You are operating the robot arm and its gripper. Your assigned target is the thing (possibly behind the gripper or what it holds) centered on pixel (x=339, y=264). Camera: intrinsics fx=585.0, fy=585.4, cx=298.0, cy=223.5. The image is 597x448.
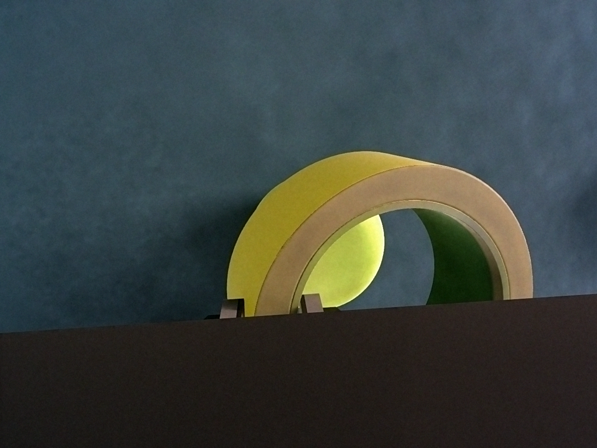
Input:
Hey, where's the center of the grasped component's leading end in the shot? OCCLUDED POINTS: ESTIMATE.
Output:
(352, 276)

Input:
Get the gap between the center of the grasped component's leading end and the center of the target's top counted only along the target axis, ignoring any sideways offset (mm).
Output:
10.9 mm

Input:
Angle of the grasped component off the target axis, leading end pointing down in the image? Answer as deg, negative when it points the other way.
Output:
+4

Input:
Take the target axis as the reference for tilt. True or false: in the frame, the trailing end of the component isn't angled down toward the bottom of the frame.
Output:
True

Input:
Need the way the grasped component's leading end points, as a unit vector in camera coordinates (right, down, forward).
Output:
[-0.27, -0.20, 0.94]

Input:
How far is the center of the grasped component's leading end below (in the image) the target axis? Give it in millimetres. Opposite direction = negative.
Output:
+1.5

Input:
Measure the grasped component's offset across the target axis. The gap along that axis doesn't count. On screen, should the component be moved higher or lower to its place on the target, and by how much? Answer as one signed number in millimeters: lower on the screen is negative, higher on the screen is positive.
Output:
+1.5 mm

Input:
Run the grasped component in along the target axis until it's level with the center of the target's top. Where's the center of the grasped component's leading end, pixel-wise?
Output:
(342, 267)

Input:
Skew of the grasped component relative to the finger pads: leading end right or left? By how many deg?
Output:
Left, 13 deg

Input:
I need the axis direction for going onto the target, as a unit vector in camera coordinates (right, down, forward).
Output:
[-0.29, -0.28, 0.92]

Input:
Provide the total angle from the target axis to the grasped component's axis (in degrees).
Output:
5 deg

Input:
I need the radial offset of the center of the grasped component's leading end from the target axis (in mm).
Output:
2.0 mm
